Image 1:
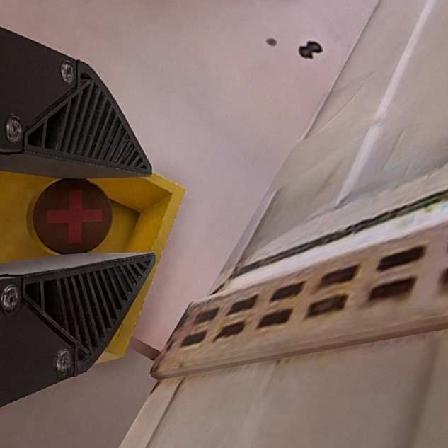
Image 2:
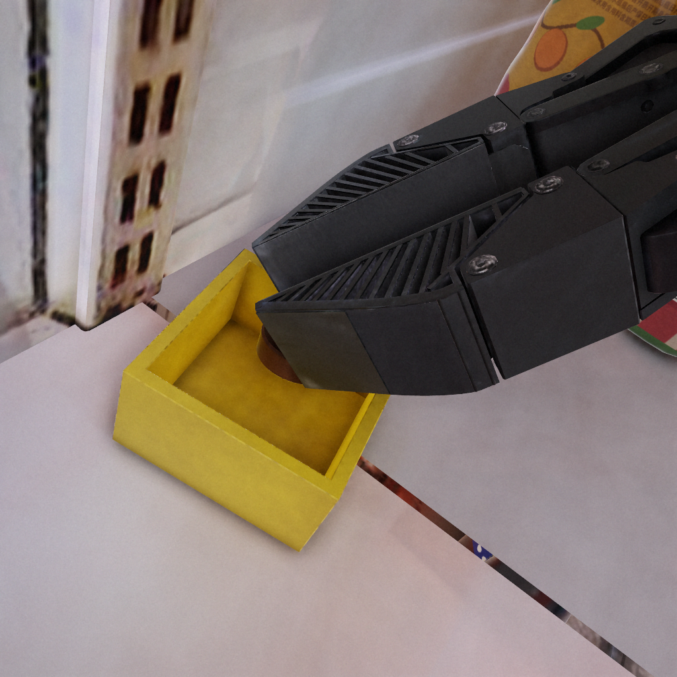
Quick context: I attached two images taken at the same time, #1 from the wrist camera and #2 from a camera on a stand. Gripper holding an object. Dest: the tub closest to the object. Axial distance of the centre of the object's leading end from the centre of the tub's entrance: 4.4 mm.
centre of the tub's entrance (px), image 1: (70, 229)
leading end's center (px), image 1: (66, 216)
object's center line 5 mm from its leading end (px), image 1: (72, 216)
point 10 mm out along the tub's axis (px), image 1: (81, 221)
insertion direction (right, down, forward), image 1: [-0.65, 0.33, 0.69]
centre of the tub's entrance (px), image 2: (285, 357)
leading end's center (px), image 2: (298, 357)
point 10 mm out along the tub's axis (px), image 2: (296, 333)
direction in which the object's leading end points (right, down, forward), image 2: [-0.29, 0.78, 0.55]
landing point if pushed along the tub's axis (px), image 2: (294, 367)
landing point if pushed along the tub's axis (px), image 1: (61, 220)
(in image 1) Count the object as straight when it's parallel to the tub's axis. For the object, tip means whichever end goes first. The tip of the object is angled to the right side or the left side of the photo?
It is angled to the left side.
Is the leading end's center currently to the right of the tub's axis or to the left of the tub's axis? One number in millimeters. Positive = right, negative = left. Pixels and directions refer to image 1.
-3.0
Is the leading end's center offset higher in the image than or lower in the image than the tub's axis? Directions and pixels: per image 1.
higher
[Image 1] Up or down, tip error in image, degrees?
Up 12°
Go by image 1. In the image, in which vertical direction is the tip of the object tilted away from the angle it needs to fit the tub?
Up
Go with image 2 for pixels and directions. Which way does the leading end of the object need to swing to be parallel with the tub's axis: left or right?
left
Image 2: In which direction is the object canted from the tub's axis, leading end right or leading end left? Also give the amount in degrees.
right, 6°
